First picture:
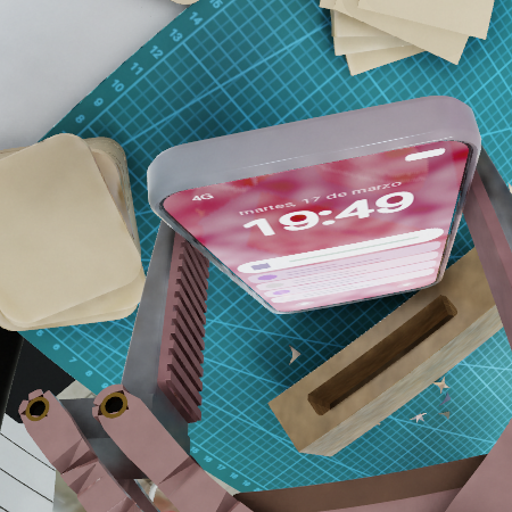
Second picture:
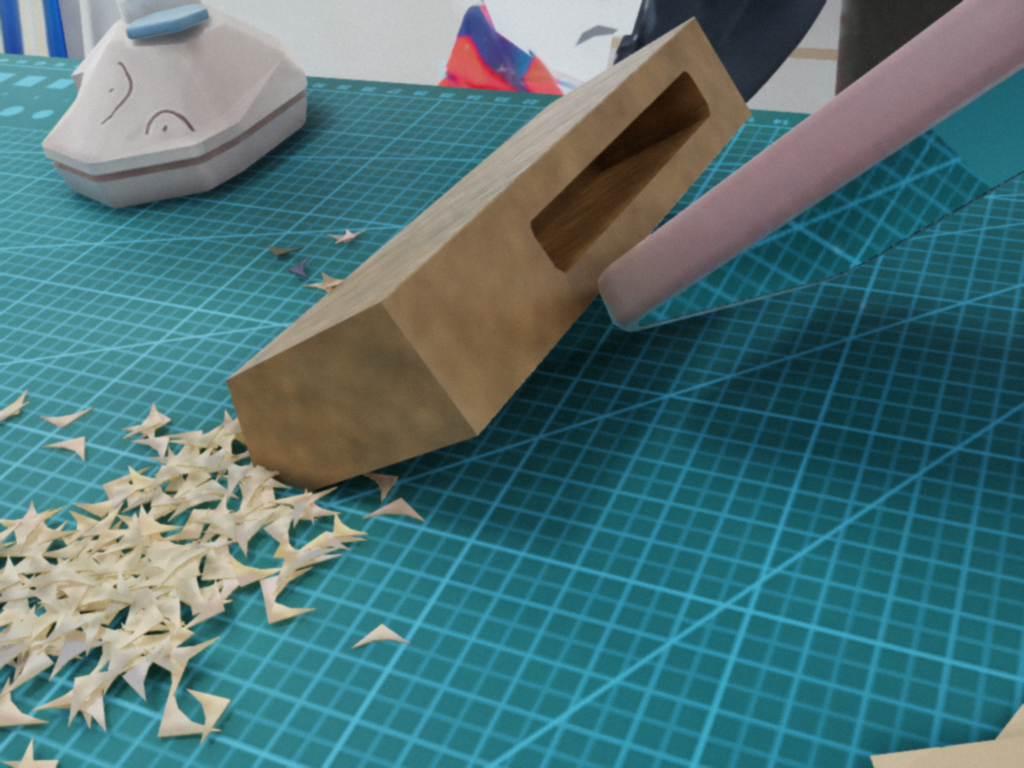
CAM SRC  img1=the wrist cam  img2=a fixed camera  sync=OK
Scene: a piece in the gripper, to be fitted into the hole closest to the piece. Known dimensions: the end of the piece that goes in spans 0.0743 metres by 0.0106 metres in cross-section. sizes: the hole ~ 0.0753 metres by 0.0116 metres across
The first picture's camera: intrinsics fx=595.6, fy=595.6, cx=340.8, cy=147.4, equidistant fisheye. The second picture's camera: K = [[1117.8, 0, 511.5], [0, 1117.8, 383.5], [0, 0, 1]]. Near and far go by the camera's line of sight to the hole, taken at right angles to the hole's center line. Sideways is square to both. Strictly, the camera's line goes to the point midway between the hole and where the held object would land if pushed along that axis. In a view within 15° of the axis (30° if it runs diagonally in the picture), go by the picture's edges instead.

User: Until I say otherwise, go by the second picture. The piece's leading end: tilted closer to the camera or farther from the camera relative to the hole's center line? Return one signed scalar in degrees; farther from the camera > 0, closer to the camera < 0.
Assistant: 7.7

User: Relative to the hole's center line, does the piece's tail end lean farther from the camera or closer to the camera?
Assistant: Closer

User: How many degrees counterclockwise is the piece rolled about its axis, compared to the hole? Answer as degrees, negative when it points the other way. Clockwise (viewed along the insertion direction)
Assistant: -25.8

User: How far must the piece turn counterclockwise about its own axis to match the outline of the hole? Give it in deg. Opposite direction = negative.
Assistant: 25.8

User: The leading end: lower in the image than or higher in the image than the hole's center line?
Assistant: Lower

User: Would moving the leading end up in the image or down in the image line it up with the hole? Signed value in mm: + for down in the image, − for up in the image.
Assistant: -29.9

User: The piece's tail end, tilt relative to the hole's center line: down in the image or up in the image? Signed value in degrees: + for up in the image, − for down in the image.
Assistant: 9.5
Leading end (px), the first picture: (355,291)
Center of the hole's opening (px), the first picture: (382,356)
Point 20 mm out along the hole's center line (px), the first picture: (371,346)
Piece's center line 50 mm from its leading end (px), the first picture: (346,263)
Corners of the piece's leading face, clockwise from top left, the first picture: (284,291), (422,265), (427,288), (287,314)
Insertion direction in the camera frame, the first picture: [0.27, 0.51, 0.82]
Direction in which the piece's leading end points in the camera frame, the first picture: [0.09, 0.43, 0.90]
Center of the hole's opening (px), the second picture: (630,162)
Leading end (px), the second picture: (718,285)
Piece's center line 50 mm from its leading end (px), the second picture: (915,159)
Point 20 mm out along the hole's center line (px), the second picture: (708,121)
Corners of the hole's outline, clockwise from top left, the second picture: (527,225), (686,68), (712,112), (562,277)
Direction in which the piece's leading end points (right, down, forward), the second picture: [-0.51, 0.35, 0.79]
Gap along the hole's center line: 7.5 mm
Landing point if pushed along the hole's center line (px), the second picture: (689,296)
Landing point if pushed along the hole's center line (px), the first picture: (359,296)

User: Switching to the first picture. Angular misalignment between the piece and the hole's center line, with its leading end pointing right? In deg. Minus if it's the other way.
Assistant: -10.3

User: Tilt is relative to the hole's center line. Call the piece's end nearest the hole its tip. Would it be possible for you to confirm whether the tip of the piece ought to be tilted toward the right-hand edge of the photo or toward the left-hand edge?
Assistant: It ought to be tilted toward the right-hand edge.
